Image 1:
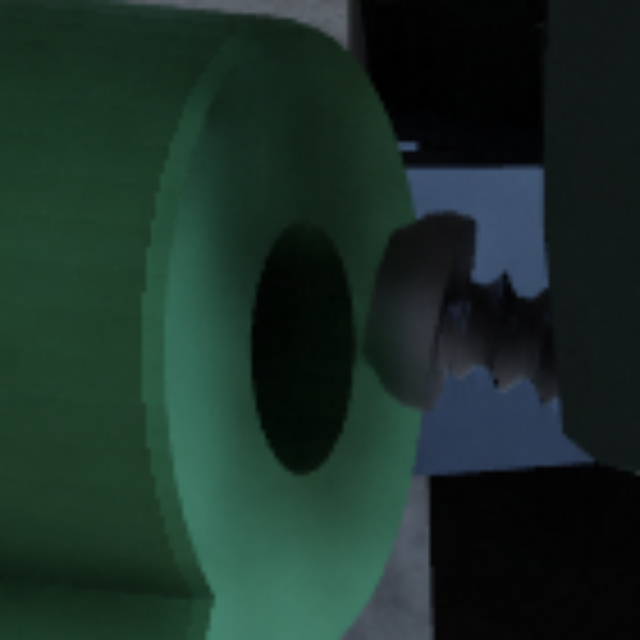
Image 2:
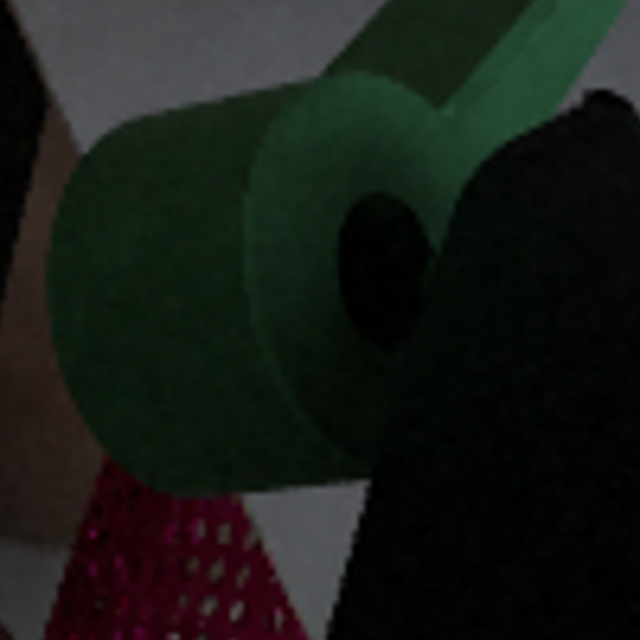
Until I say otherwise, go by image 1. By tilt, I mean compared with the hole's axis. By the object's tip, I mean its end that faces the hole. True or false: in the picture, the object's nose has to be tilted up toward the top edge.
False
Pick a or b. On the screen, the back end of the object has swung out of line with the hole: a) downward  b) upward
a
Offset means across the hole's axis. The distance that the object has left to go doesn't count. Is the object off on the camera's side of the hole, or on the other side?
the camera's side
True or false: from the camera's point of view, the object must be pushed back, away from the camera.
True
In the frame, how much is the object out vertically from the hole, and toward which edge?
1.9 mm, toward the top edge
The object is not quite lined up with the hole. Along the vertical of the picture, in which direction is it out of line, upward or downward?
Upward
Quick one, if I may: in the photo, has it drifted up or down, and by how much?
Up, 1.9 mm
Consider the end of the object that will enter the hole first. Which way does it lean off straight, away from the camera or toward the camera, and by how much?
Toward the camera, 15°
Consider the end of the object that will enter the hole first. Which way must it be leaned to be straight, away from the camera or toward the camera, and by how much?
Away from the camera, 15°
